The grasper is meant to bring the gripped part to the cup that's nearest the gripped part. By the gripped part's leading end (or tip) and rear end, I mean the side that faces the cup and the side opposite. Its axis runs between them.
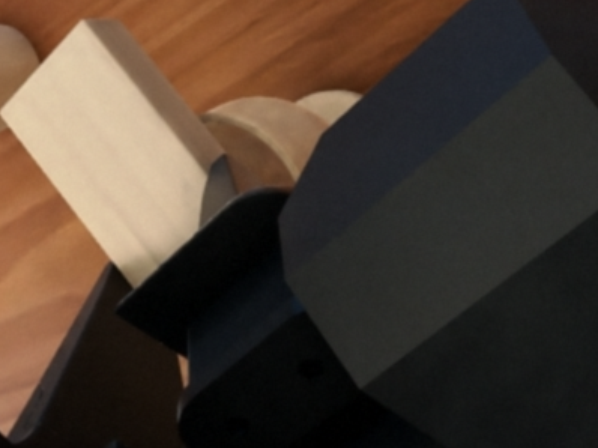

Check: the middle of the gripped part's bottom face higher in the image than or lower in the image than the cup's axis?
Higher

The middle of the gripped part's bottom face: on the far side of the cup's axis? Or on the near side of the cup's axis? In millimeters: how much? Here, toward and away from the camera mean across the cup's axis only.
0 mm

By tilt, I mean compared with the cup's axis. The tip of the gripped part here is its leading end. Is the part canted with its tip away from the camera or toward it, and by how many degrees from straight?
Tip away from the camera, 10.2°
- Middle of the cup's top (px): (220, 219)
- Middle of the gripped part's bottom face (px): (203, 223)
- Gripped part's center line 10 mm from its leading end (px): (181, 232)
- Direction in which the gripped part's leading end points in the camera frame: [0.40, -0.15, 0.90]
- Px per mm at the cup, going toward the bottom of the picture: 4.6
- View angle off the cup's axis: 37.4 degrees
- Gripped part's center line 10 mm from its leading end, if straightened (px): (175, 235)
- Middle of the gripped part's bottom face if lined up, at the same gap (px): (203, 226)
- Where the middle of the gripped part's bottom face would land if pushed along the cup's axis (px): (220, 216)
